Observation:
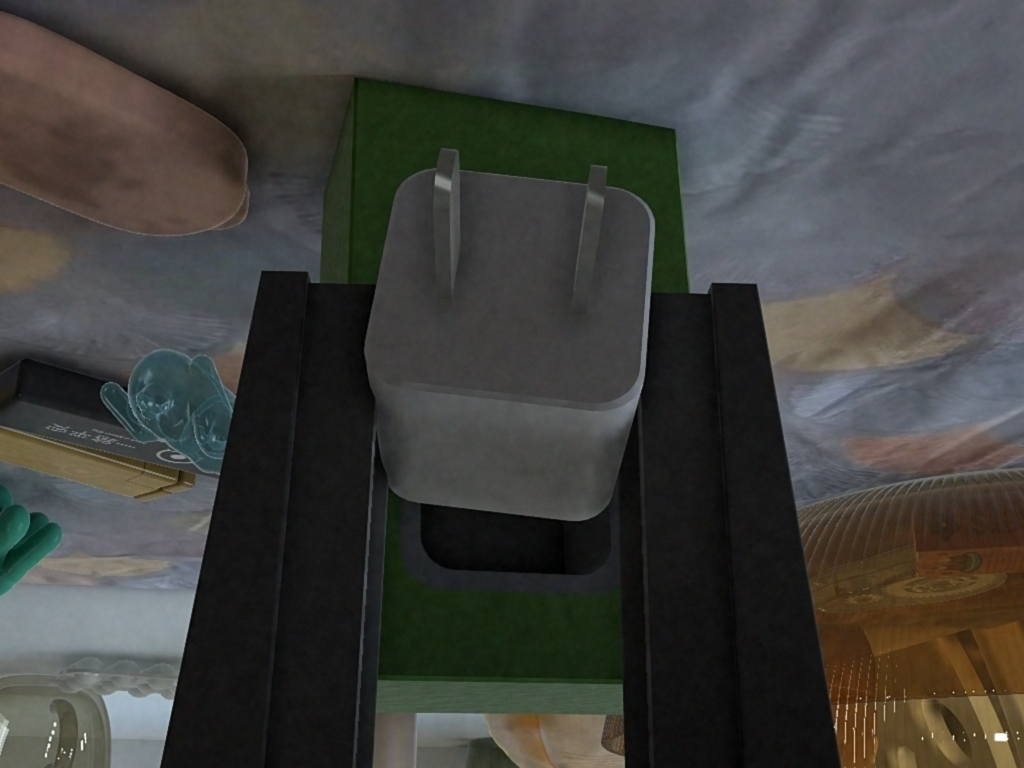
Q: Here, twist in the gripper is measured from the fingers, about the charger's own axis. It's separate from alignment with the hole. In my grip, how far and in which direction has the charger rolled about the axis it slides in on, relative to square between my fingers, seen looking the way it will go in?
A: 6° clockwise
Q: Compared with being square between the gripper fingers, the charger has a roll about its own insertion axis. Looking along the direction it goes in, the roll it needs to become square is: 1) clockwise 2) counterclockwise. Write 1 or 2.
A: 2
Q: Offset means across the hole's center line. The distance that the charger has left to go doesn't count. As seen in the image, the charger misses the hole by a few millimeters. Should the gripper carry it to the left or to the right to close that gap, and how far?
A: To the right, 8.8 mm
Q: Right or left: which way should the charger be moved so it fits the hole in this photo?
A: right
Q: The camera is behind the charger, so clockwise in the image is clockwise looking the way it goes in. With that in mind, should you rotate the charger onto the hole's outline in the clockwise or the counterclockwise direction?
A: Rotate it in the counterclockwise direction.
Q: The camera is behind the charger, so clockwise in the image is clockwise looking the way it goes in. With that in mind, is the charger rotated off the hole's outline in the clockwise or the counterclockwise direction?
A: It's rotated off in the clockwise direction.
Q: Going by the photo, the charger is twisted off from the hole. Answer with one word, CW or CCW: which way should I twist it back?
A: CCW
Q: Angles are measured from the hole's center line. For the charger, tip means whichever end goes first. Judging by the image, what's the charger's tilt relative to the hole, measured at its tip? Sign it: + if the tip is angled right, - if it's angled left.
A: 14°
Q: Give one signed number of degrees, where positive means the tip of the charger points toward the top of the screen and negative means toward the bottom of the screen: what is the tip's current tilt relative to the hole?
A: -6
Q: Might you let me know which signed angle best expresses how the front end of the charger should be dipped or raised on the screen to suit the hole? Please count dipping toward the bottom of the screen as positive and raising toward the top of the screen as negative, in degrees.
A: -6°
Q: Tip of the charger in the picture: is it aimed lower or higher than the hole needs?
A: lower
